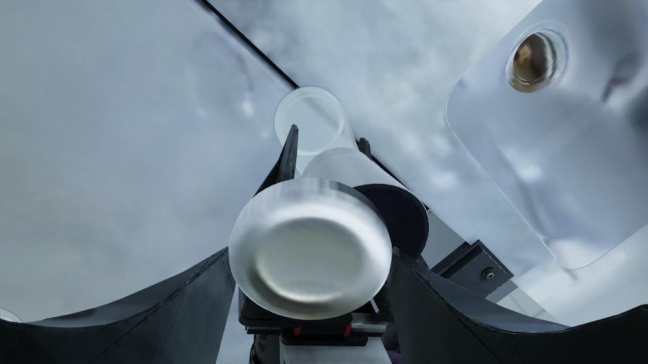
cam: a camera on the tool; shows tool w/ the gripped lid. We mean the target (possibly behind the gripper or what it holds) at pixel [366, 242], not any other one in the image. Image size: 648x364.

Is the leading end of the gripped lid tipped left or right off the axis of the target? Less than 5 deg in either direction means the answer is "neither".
Right

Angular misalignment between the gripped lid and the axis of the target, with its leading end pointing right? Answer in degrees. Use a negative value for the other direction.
10.0

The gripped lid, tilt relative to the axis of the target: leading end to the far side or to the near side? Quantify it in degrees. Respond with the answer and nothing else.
3.1 deg to the far side

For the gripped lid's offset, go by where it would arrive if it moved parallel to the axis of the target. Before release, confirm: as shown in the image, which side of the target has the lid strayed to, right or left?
Left

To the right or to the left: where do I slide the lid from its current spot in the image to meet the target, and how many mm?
To the right, 23 mm

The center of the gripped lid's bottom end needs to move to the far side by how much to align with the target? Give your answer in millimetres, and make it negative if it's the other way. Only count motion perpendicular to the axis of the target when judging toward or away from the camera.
15

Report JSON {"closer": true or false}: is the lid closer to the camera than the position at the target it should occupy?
{"closer": true}

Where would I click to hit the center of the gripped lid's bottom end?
[311, 245]

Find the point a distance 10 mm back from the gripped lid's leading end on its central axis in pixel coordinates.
[310, 261]

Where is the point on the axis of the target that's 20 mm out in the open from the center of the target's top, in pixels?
[380, 272]

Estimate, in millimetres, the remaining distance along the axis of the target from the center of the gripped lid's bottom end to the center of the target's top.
7 mm

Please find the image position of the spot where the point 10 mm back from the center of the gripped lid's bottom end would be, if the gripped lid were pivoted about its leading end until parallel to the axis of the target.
[314, 261]

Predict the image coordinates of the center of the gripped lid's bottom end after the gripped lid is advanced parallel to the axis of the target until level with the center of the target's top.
[308, 235]
